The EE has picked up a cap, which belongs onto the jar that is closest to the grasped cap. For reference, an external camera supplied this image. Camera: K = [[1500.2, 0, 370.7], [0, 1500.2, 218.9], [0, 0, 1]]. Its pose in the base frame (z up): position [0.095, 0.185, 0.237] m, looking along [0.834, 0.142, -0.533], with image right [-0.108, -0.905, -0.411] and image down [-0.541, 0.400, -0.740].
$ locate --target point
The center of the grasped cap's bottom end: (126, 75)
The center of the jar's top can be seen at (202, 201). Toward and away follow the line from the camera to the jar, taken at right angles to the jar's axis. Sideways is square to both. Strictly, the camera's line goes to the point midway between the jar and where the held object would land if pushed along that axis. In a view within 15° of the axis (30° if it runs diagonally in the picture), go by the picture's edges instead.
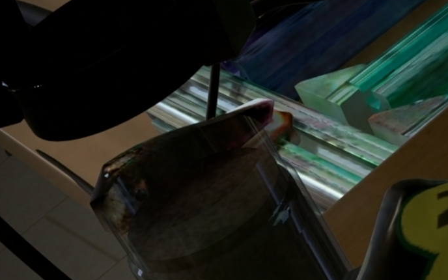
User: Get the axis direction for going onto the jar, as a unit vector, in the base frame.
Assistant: [0.00, 0.00, -1.00]
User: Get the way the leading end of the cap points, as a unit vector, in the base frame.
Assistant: [-0.04, 0.00, -1.00]
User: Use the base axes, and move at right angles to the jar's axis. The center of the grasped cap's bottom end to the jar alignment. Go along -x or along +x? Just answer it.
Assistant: -x
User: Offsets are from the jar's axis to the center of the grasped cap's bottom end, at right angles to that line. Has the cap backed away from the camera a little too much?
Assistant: Yes
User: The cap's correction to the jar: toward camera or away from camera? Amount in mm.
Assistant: Toward camera, 1.7 mm.
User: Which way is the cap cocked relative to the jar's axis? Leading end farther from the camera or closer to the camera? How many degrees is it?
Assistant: Closer, 2.3°
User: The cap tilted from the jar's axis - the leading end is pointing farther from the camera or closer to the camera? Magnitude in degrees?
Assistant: Closer, 2.3°
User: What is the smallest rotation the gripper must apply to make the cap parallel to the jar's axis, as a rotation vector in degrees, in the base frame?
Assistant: [0, -2, 0]
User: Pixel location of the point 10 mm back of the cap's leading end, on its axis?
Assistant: (102, 35)
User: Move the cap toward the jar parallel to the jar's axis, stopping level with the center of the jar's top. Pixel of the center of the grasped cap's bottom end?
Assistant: (203, 196)
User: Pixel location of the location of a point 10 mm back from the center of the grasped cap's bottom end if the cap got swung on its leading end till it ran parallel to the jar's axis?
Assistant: (102, 36)
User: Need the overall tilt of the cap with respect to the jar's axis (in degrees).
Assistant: 2.3°
